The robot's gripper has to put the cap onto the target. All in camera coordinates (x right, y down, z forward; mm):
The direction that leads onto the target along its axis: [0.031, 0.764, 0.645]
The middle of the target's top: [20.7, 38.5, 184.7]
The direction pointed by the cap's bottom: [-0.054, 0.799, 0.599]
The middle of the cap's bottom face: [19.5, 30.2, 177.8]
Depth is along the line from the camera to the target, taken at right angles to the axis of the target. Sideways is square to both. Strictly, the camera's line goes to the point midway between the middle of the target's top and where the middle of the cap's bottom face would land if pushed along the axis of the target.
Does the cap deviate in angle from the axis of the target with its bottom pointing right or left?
left
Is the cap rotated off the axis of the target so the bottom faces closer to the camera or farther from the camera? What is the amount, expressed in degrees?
4° closer
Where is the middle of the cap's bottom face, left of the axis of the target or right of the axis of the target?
left
